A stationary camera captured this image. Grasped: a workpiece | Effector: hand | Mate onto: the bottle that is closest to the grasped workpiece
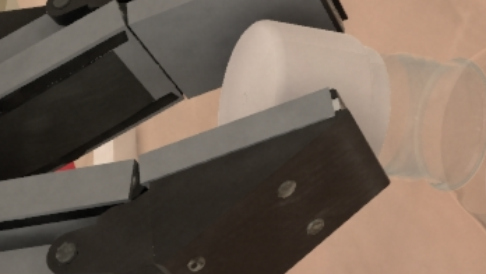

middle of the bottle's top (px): [386, 113]
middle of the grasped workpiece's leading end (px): [355, 116]
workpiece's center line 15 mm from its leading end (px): [289, 105]
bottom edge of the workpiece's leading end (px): [344, 186]
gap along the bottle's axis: 8 mm
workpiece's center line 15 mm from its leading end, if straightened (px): [289, 106]
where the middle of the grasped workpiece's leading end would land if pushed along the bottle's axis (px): [387, 121]
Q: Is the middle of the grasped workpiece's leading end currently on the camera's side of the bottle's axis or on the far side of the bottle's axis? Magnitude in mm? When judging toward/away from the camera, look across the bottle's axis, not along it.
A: 1 mm to the camera's side
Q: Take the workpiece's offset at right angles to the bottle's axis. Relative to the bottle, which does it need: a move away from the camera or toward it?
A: away
